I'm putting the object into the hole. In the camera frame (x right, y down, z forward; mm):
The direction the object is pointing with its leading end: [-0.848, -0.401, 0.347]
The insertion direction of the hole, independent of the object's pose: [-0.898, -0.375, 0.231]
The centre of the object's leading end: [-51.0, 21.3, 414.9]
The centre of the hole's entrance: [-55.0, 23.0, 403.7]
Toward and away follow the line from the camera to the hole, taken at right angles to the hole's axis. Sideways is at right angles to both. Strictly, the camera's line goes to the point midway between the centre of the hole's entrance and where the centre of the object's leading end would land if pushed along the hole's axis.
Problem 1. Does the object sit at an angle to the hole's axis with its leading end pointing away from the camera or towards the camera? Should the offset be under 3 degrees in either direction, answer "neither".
Away
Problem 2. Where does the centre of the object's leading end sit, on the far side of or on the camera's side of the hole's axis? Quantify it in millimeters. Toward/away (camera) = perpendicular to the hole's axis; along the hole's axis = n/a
11 mm to the far side
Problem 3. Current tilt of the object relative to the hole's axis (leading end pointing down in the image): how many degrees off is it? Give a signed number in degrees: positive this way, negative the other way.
-3
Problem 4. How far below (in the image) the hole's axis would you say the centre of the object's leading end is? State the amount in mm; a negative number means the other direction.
-4
